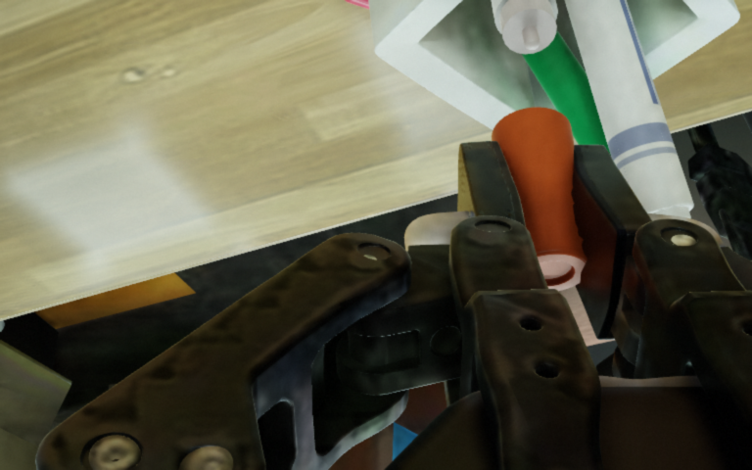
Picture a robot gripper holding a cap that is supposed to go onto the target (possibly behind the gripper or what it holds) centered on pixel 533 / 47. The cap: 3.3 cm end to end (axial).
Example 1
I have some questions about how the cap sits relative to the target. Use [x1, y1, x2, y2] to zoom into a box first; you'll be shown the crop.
[380, 0, 650, 270]
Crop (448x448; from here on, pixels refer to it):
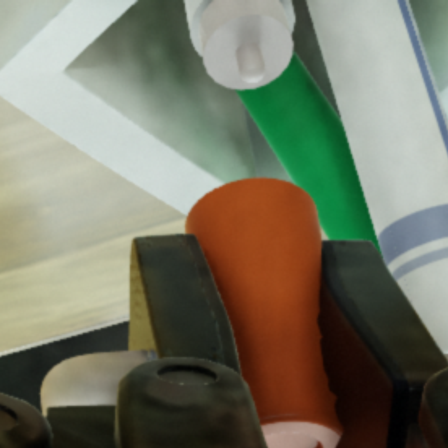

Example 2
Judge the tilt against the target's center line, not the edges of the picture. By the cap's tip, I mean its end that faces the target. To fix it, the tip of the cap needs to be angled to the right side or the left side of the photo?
It needs to be angled to the left side.

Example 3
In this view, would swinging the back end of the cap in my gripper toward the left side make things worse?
Yes

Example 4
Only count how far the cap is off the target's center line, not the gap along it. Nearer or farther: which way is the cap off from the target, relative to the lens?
Nearer

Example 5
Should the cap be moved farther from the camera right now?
Yes
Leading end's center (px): [250, 220]
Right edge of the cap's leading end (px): [316, 207]
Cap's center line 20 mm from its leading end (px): [268, 356]
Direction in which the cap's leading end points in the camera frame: [0.00, -0.84, 0.55]

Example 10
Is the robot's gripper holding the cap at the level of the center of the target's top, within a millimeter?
No
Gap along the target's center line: 26 mm
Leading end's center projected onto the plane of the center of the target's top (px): [216, 73]
